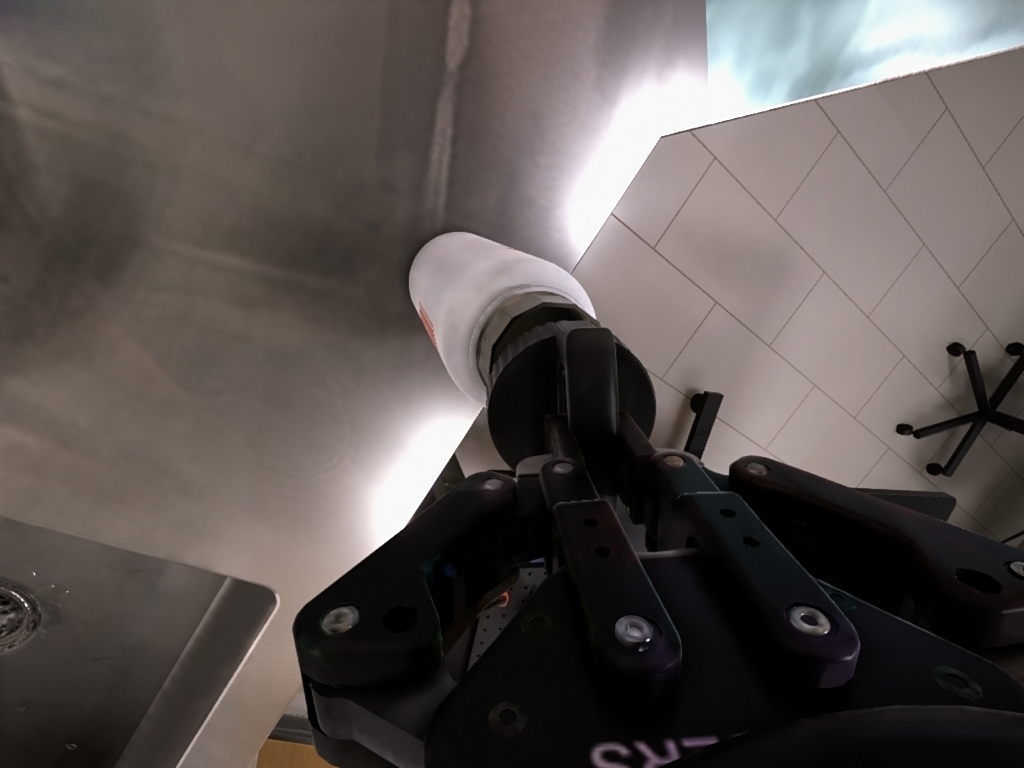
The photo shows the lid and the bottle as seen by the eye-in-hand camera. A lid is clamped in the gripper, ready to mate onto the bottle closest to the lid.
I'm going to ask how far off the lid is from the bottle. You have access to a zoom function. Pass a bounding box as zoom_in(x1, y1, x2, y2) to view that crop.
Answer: zoom_in(390, 240, 720, 570)
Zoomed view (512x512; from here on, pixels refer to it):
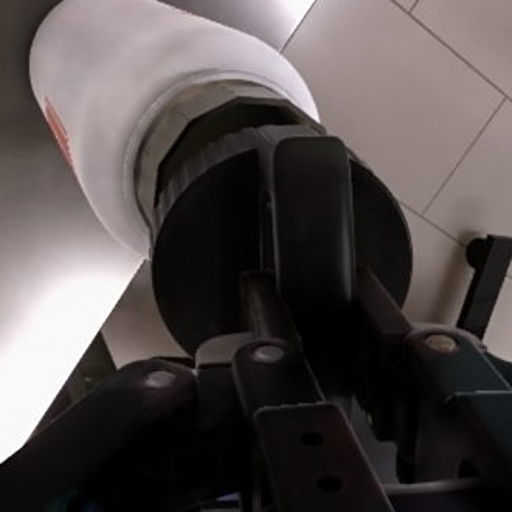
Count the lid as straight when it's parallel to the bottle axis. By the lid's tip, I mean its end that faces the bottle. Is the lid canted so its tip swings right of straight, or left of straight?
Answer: Right
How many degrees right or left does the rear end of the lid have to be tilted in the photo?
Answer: 14° right.
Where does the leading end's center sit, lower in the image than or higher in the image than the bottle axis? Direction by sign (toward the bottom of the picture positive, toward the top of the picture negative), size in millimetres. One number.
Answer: 6
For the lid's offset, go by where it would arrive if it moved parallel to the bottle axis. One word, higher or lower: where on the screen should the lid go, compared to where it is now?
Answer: higher
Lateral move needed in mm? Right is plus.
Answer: 3 mm
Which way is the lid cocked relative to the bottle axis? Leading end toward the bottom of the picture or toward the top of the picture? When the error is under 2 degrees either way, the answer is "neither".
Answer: down
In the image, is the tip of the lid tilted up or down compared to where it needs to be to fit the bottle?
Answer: down
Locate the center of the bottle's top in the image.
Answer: (248, 194)
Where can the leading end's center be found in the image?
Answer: (270, 244)
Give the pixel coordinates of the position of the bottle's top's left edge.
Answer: (151, 204)
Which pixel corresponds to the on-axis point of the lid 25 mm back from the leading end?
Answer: (285, 278)
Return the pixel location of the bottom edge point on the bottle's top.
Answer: (246, 284)
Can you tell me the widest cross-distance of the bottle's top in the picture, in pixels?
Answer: 199
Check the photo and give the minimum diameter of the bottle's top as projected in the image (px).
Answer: 174
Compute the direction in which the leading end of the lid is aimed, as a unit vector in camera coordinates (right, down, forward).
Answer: [-0.05, -0.32, 0.95]
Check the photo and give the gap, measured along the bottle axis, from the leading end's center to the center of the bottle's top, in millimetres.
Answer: 26
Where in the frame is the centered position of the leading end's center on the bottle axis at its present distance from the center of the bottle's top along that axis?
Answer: (281, 223)
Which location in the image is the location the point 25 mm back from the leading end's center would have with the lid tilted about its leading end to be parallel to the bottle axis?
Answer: (308, 281)
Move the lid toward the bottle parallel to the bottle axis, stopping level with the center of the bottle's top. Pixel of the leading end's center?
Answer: (239, 213)
